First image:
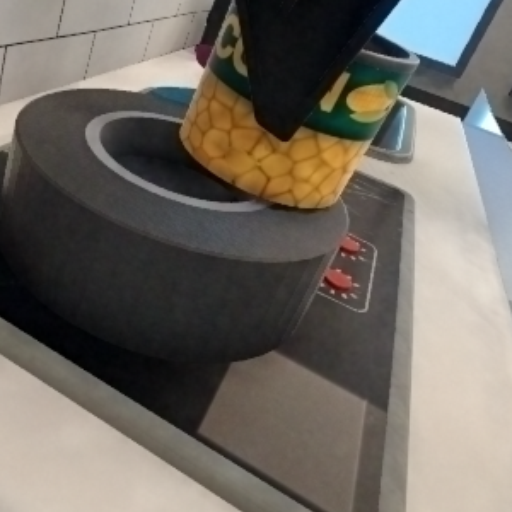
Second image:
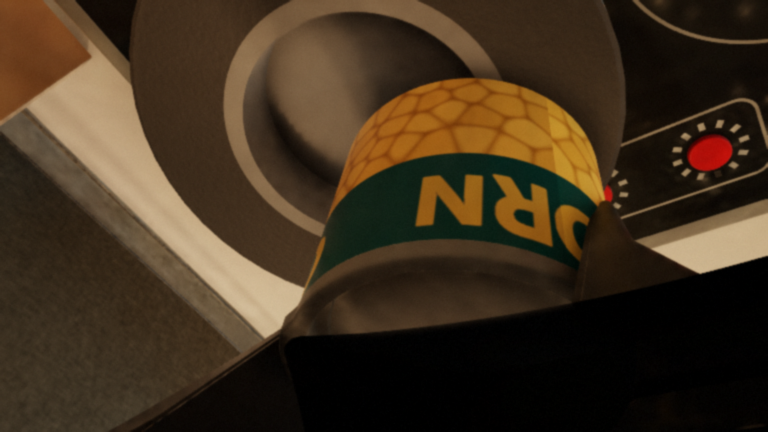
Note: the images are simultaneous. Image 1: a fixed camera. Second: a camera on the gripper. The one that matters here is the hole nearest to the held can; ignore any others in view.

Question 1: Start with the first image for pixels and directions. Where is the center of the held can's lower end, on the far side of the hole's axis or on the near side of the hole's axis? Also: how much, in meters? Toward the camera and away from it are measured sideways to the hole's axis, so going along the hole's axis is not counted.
Far side, 0.0128 m
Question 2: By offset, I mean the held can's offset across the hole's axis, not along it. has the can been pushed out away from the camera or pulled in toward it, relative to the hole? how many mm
pushed out away from the camera, 12.8 mm
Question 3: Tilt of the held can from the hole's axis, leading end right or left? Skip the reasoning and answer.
Left
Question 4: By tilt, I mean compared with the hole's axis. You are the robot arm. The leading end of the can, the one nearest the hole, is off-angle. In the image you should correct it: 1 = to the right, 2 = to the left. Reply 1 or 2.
1
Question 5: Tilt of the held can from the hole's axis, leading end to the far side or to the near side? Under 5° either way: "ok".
ok
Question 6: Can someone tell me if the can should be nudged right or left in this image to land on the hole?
It should be nudged left.
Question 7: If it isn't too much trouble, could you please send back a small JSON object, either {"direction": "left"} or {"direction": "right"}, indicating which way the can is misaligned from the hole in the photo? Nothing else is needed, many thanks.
{"direction": "right"}
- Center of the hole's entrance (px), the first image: [184, 154]
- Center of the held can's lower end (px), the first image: [258, 159]
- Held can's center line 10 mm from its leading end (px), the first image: [268, 137]
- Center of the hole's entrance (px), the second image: [364, 139]
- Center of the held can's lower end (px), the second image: [467, 190]
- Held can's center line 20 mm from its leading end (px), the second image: [464, 243]
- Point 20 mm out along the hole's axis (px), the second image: [348, 183]
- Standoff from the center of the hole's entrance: 0.0036 m
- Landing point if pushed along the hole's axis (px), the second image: [467, 183]
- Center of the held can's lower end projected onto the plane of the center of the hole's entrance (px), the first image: [254, 167]
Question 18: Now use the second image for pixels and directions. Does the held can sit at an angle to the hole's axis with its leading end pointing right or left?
Left
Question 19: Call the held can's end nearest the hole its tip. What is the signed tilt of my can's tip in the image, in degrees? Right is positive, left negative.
-2°
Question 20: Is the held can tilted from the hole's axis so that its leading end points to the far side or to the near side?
Near side
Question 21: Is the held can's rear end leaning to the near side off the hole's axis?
No
